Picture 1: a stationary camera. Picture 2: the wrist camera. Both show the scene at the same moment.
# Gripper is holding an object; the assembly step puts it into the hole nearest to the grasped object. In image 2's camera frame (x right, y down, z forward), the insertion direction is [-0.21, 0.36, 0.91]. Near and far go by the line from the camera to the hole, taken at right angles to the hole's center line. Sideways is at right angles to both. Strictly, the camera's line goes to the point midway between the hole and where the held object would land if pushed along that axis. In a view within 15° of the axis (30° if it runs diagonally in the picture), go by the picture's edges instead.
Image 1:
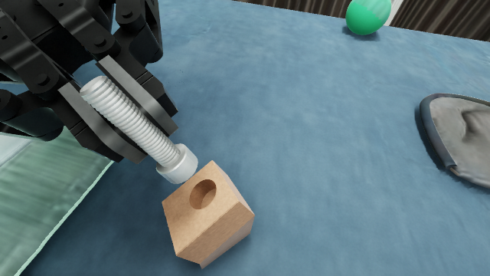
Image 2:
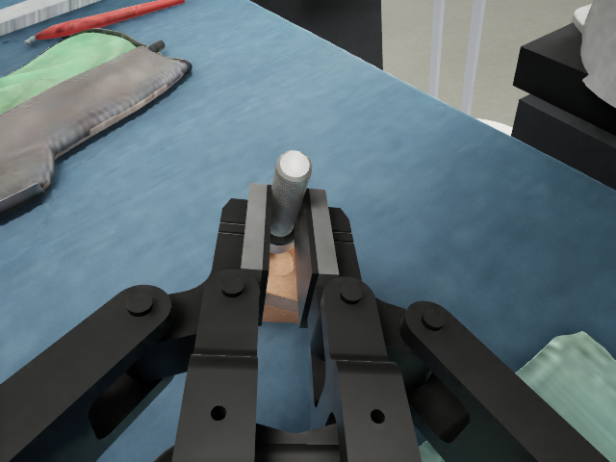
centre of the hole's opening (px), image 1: (202, 193)
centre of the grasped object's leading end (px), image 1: (184, 169)
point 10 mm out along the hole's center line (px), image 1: (191, 185)
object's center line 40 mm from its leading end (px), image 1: (115, 106)
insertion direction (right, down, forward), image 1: [0.43, 0.60, 0.68]
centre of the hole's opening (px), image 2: (278, 255)
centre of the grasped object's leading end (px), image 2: (277, 234)
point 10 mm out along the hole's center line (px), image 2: (282, 247)
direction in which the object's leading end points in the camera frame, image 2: [-0.16, 0.38, 0.91]
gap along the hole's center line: 20.8 mm
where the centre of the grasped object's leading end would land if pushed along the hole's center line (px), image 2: (269, 252)
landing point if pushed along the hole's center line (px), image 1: (208, 189)
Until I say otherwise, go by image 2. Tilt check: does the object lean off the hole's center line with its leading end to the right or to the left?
right
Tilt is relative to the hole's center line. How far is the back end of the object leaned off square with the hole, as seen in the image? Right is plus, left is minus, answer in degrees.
-3.2°
